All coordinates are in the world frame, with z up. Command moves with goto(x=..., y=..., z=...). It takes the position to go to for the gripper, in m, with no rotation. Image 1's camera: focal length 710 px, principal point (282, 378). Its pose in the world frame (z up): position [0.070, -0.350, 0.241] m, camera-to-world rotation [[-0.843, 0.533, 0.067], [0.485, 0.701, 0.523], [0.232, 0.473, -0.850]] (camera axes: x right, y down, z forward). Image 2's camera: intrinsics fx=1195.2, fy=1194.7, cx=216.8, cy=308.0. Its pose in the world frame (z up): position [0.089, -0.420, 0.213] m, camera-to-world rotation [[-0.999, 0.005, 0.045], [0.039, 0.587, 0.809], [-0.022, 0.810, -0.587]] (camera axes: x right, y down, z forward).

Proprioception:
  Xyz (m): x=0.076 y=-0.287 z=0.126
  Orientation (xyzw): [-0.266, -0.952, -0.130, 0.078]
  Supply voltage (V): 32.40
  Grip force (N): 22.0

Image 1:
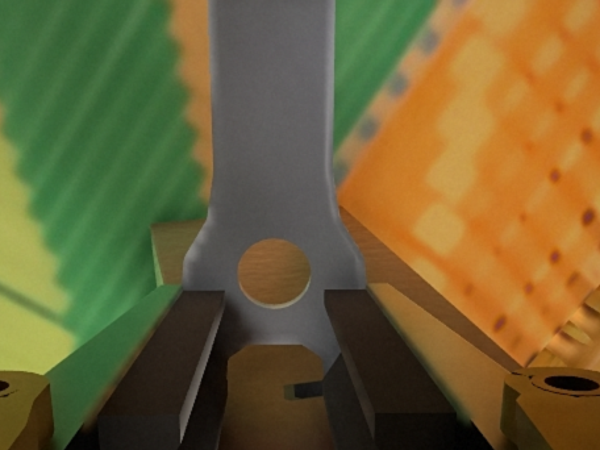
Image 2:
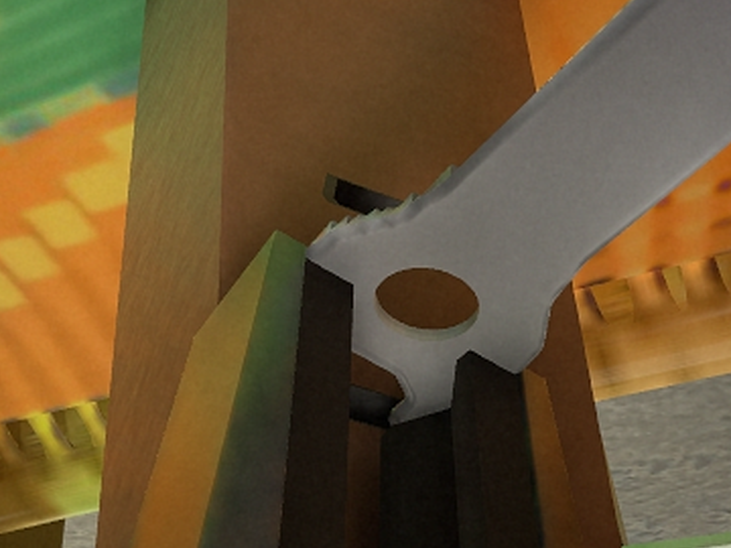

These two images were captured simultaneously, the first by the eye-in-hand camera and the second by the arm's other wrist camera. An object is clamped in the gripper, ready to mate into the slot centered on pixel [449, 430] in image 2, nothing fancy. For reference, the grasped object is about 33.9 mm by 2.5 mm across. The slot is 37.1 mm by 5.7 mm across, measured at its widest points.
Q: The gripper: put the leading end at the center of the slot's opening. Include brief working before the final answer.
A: Now at x=0.076 y=-0.287 z=0.126
Move by x=-0.019 y=0.011 z=0.000
x: 0.076 - 0.019 = 0.057
y: -0.287 + 0.011 = -0.276
z: 0.126 + 0.000 = 0.126
Final answer: goto(x=0.057, y=-0.276, z=0.126)
